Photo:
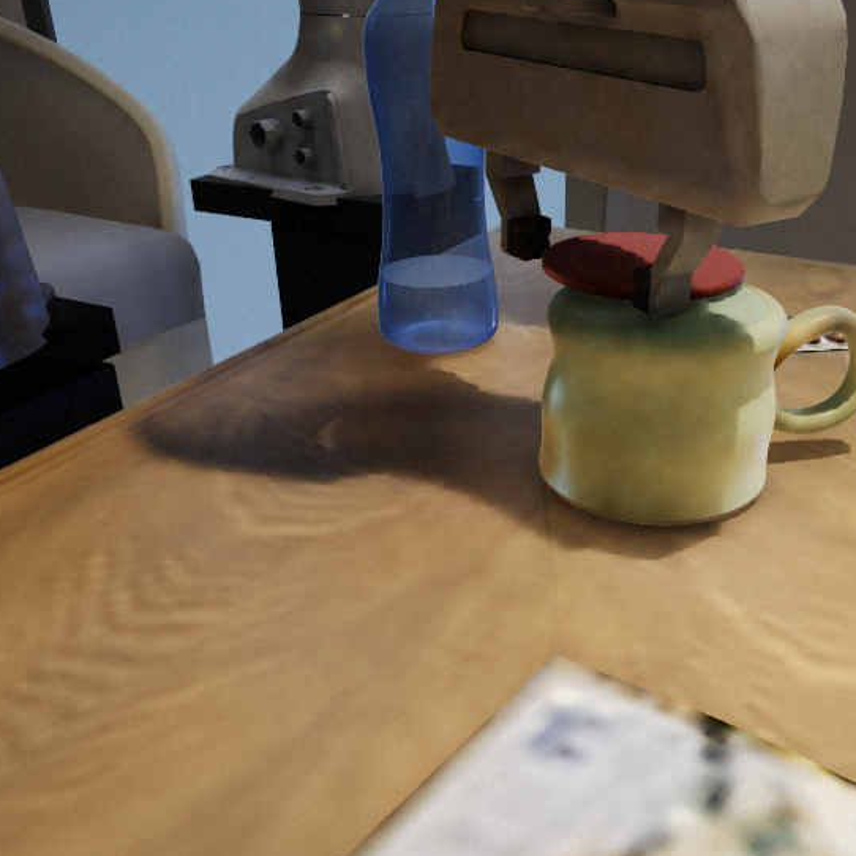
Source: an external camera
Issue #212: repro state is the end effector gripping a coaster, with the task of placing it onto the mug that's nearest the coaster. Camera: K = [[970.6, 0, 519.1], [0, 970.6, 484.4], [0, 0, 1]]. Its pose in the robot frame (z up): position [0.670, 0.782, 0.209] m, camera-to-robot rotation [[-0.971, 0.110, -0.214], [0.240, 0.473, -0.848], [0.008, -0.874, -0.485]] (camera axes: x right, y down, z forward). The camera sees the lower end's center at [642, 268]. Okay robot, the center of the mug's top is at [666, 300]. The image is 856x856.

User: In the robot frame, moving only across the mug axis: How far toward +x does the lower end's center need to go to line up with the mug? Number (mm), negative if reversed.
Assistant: 1.7
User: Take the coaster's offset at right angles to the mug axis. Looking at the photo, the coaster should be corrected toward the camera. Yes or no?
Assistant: Yes
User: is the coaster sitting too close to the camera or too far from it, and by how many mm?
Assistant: too far from the camera, 33.3 mm
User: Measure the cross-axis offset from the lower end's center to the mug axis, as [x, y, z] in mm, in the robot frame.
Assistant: [1.7, 35.2, 0.0]
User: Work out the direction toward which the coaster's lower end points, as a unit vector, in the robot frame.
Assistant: [0.01, -0.02, -1.00]
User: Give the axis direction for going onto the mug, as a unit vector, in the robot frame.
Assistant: [0.00, 0.00, -1.00]
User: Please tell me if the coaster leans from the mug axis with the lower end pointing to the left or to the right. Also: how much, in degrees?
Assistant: Left, 1°
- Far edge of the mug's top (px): [668, 268]
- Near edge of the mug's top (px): [665, 340]
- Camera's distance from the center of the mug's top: 41.5 cm
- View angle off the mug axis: 72°
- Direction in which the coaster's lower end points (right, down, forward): [-0.02, 0.87, 0.50]
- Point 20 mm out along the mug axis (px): [670, 252]
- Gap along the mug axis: 3.3 mm
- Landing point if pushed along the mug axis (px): [641, 275]
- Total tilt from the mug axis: 1°
